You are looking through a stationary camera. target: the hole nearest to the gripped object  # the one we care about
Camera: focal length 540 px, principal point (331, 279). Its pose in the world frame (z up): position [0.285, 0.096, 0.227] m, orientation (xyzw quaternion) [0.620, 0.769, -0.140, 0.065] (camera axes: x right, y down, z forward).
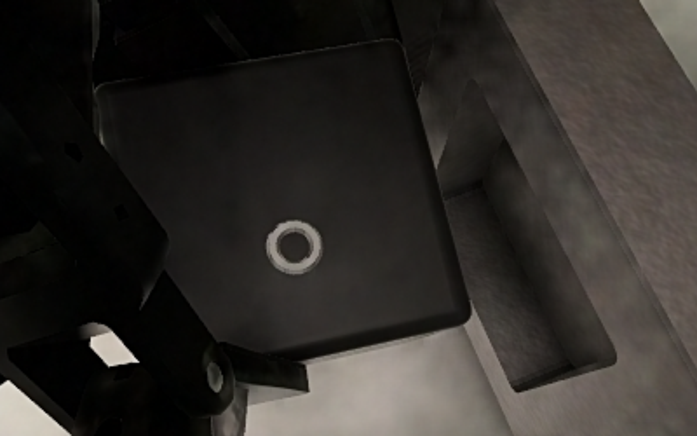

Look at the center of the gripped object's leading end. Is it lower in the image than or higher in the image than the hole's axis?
Higher

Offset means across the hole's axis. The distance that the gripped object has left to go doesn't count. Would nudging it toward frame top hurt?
Yes

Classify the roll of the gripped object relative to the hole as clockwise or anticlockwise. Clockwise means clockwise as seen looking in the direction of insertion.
Clockwise

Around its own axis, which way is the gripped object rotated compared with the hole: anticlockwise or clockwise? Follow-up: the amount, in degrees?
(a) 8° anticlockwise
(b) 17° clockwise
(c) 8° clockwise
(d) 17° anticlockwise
c

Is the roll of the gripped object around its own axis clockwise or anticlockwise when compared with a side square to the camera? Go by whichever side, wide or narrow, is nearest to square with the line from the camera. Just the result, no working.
Anticlockwise

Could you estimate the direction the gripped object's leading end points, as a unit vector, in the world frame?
[-0.43, 0.83, -0.35]

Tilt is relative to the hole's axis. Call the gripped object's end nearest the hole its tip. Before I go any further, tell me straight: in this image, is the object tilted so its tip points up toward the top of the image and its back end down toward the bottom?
No

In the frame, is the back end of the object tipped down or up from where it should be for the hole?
up

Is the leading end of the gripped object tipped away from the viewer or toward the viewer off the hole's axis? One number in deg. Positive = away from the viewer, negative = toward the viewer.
+1

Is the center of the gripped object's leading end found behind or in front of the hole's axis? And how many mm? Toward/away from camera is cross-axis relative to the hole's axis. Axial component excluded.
Behind, 8.4 mm

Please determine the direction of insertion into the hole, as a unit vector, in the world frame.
[-0.56, 0.78, -0.30]
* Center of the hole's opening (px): (496, 259)
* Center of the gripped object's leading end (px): (408, 215)
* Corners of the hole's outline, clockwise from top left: (472, 73), (629, 375), (513, 392), (421, 194)
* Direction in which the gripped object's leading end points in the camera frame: [0.97, -0.21, 0.12]
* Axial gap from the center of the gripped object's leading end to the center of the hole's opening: 17.6 mm
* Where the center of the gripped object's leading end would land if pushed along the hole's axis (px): (460, 195)
